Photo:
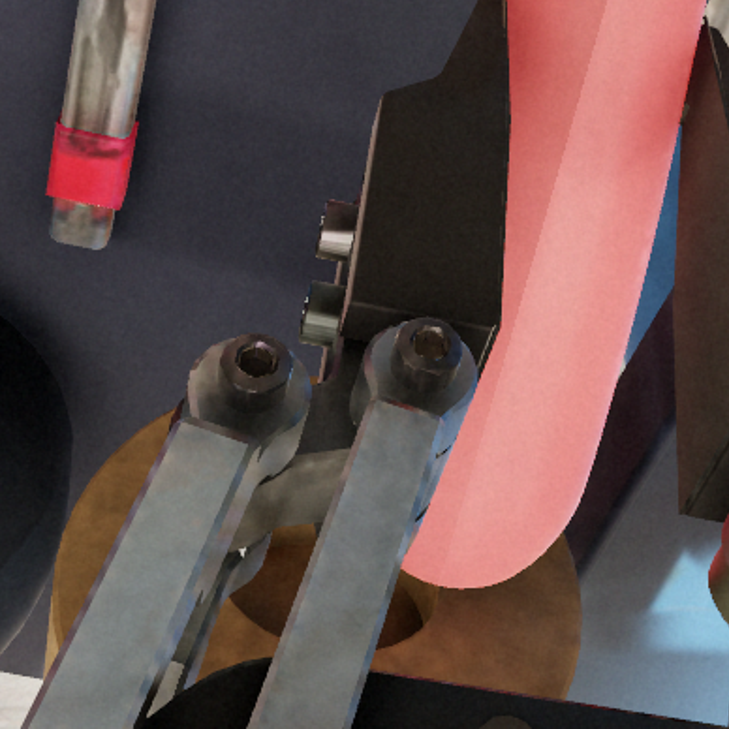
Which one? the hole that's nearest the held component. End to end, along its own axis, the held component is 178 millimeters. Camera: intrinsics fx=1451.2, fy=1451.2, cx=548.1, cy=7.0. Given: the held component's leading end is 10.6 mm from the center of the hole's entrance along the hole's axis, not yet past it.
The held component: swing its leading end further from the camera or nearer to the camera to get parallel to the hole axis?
further
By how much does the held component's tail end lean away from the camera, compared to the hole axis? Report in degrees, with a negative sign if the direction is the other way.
8
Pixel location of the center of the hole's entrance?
(329, 572)
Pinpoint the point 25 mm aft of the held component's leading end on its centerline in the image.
(482, 410)
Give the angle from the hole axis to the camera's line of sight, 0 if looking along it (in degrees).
37
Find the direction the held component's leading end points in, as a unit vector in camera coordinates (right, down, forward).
[-0.23, 0.90, 0.38]
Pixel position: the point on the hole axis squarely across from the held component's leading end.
(341, 523)
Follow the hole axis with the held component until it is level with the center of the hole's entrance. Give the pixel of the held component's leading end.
(429, 602)
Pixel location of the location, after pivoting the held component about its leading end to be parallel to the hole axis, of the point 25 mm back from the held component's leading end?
(483, 431)
